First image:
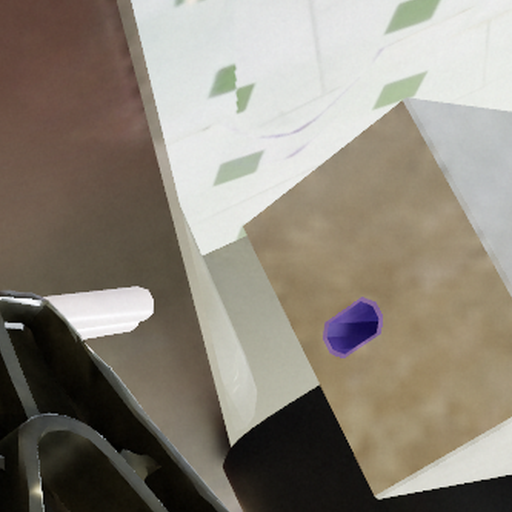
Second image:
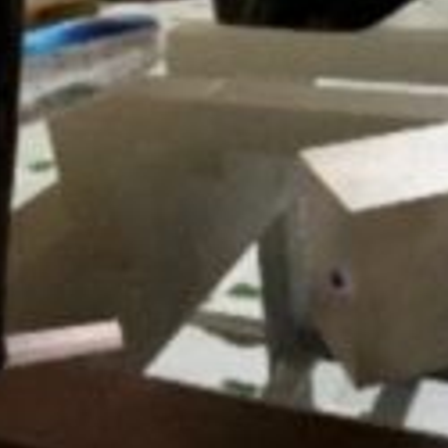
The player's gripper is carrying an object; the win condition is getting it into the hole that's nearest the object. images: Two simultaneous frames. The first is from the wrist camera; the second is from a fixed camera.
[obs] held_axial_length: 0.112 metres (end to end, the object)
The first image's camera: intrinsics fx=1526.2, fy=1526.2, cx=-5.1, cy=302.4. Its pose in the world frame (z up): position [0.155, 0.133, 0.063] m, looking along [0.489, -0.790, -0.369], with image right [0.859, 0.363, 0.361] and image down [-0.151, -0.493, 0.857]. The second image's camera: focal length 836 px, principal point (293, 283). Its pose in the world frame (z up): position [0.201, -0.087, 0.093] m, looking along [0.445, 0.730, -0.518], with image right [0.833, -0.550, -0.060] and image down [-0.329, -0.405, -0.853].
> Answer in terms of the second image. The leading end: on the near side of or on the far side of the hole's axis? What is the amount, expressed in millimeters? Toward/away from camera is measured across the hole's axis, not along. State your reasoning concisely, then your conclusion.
The second image: leading end at (120, 333), hole at (338, 284)
The first image: leading end at (134, 308), hole at (352, 327)
Let g be the gap along the axis, d the offset away from the second image's camera, and s the offset downward in the second image
s ≈ -0.1 mm
In the second image it looks 36.7 mm out along the axis: 0.96 g + 0.29 d = 36.7
In the first image it looks -2.8 mm across the axis (down is positive): -0.87 d - 0.48 s = -2.8
Solving: g = 37.2 mm, d = 3.3 mm
So: far side, 3.3 mm
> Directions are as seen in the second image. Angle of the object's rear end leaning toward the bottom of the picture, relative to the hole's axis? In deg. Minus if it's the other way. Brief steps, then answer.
Leading end at (120, 333)
10 mm back along its center line: (57, 343)
If it were straight, that would be at (58, 347)
The difference has a component of 4.2 px toward the top of the picture
At about 6.21 px/mm, that's 4.2 / 6.21 = 0.7 mm
Its rear end leans asin(0.7 / 10) = 4° that way, so its leading end points toward the bottom of the picture
So: -4
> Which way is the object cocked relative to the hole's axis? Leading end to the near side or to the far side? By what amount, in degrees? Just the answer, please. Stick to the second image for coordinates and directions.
far side, 3 degrees
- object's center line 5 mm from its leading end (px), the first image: (99, 313)
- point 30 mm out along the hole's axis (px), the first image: (174, 336)
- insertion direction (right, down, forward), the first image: [0.73, -0.02, 0.68]
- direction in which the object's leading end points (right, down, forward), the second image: [0.95, -0.14, 0.28]
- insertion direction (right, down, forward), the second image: [0.95, -0.21, 0.24]
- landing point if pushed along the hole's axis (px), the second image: (333, 285)
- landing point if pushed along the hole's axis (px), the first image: (363, 301)
